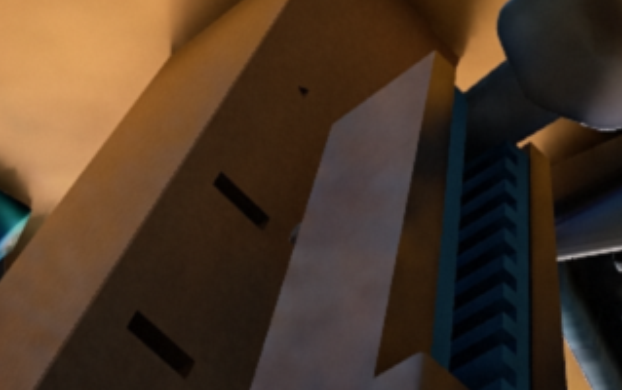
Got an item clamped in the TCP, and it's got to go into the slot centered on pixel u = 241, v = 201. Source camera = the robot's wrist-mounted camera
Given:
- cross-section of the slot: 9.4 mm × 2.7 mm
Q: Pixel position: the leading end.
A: (302, 247)
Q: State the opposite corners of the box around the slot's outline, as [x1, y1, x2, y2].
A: [212, 170, 270, 232]
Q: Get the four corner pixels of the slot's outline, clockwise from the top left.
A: (220, 170), (270, 218), (263, 232), (212, 184)
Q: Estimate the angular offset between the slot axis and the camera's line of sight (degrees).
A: 45.9
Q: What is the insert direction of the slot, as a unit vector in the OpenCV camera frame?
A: [-0.68, 0.48, 0.55]
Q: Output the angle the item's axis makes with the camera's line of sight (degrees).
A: 51.8
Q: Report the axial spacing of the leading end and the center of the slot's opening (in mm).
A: 4.0
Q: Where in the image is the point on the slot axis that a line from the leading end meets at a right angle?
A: (260, 189)
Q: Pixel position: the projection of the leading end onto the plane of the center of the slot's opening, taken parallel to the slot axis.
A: (283, 259)
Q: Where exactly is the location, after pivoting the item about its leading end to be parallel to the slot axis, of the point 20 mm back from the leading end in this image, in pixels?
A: (410, 186)
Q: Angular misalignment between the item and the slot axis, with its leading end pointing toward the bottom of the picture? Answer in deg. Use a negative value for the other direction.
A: 3.4
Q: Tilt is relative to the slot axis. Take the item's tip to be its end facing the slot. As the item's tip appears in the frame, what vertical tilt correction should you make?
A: Tip tilted up
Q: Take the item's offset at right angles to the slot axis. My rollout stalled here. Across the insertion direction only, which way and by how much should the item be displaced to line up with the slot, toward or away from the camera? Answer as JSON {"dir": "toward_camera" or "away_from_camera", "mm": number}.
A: {"dir": "toward_camera", "mm": 1.4}
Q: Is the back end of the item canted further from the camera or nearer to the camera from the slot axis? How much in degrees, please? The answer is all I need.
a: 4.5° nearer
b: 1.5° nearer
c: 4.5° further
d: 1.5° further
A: c
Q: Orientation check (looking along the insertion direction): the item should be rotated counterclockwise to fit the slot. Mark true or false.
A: False
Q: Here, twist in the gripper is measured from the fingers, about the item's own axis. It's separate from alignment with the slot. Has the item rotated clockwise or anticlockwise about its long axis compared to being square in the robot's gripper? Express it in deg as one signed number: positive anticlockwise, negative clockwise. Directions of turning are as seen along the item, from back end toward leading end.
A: -0.5
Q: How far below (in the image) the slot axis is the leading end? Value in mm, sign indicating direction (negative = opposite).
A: 9.2
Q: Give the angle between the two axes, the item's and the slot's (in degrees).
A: 5.7
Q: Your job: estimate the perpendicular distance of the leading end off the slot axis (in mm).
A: 9.3
